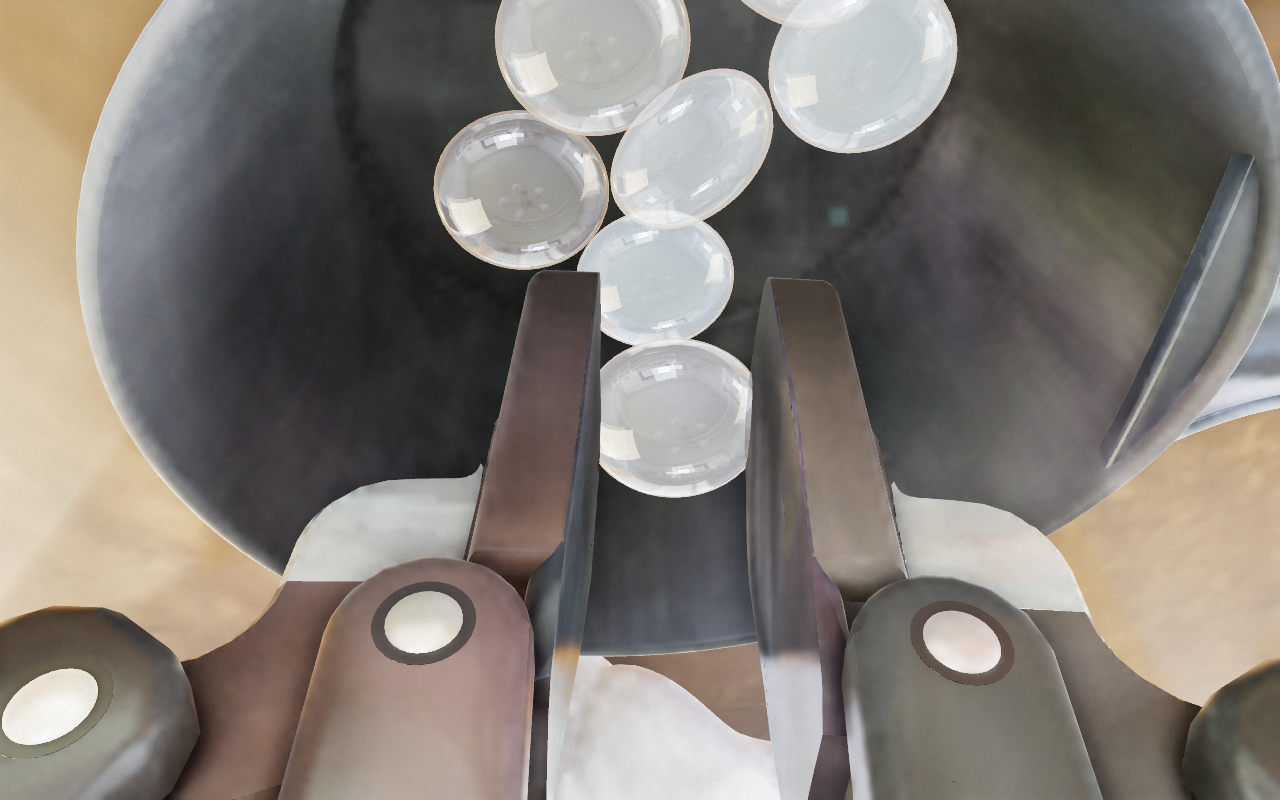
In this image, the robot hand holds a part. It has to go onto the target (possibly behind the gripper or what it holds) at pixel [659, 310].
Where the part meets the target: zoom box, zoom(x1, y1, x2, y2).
zoom(500, 200, 830, 530)
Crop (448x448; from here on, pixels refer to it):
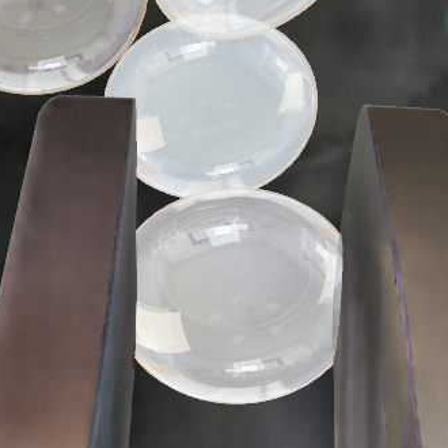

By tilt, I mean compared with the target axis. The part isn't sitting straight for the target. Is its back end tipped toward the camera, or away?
Toward

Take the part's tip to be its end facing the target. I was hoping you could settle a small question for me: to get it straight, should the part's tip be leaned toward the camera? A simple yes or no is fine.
Yes

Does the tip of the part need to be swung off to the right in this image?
No.

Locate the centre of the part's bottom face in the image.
(236, 271)

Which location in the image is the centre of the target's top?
(217, 150)

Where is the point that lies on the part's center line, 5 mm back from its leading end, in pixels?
(236, 311)

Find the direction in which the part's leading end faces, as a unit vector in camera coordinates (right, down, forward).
[0.02, -0.61, 0.79]

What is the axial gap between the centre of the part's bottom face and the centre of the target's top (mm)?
14.5

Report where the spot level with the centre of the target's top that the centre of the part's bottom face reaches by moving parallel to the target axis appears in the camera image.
(217, 151)
